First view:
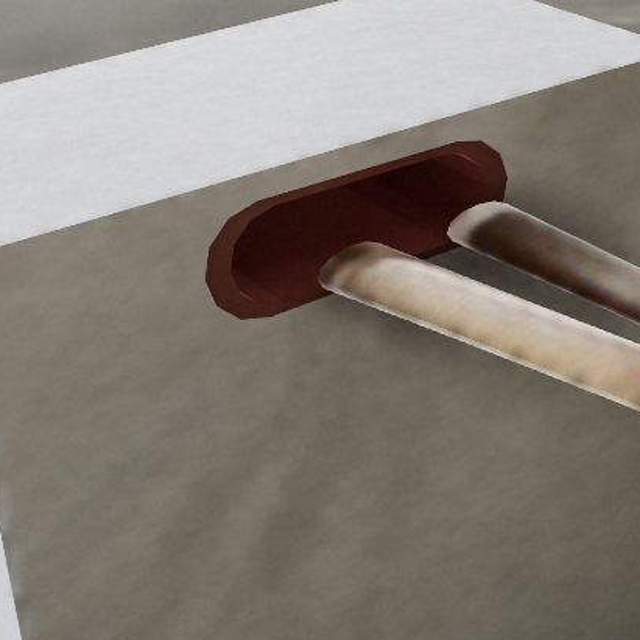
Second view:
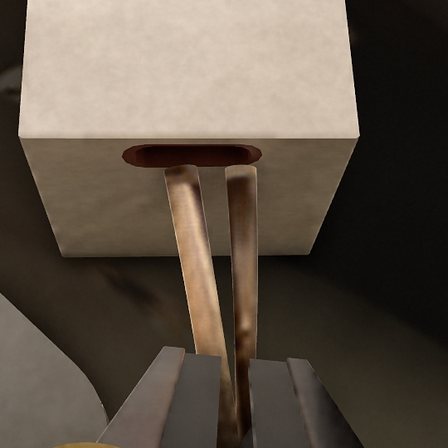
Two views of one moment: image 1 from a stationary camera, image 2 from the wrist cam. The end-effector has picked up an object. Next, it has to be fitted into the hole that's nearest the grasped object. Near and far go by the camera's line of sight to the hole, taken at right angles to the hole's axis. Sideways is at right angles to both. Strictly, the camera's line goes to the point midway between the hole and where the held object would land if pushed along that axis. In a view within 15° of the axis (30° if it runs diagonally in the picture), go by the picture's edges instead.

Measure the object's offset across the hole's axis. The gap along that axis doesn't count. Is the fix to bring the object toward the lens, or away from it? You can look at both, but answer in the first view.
Toward the lens, 5 mm.
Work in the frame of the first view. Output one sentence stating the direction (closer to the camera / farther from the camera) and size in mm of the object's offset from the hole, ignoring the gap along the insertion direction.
The object is 5 mm farther from the camera.
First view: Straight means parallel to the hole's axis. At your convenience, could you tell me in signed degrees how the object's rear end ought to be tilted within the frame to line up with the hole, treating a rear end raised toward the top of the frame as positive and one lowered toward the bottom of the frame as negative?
-4.0°
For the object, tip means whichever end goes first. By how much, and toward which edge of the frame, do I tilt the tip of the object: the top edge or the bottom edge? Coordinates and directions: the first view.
4.0° toward the top edge
